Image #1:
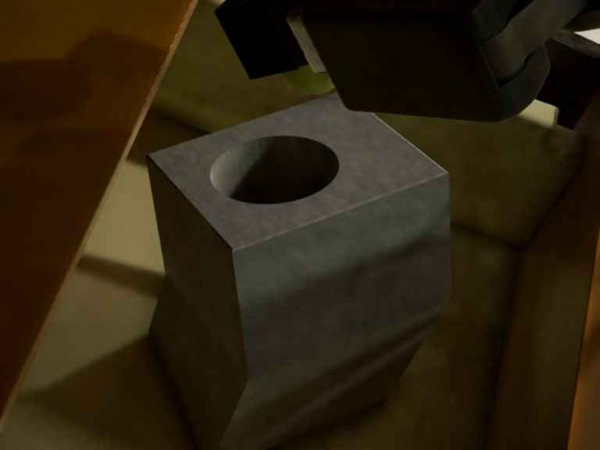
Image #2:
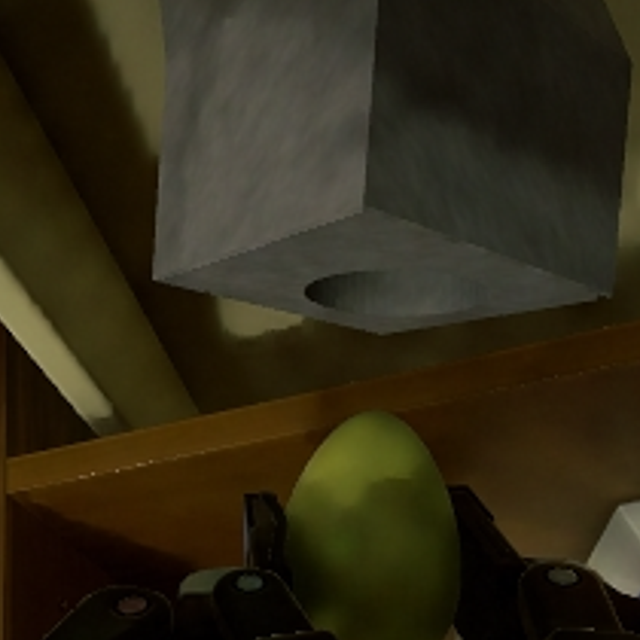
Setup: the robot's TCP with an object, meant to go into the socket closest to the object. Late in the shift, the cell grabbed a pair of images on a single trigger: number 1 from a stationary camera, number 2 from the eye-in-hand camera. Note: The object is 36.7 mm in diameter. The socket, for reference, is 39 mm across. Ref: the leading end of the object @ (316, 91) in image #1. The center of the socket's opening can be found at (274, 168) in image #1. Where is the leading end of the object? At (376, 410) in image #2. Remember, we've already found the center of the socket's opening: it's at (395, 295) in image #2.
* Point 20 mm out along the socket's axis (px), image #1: (268, 110)
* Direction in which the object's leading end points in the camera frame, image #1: [0.08, 0.82, 0.57]
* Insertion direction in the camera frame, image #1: [0.08, 0.83, 0.56]
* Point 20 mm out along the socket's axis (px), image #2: (388, 388)
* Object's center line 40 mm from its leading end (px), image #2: (363, 611)
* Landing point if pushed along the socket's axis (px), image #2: (386, 276)
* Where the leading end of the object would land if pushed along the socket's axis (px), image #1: (322, 168)

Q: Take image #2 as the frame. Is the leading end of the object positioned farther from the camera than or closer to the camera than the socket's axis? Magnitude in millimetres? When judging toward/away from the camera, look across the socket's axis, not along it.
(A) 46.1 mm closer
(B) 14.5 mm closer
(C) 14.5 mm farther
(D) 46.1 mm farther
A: B

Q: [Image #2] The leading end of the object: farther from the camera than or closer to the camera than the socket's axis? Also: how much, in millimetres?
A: Closer, 14.5 mm

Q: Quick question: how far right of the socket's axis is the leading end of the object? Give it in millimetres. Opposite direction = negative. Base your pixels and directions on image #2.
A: -2.1

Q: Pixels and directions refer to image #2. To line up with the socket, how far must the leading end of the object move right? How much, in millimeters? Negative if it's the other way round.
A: 2.1

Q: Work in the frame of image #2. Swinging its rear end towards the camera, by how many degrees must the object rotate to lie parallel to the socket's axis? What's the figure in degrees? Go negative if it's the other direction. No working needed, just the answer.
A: 0.0

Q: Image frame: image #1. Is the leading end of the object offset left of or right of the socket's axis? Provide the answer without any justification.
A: Right
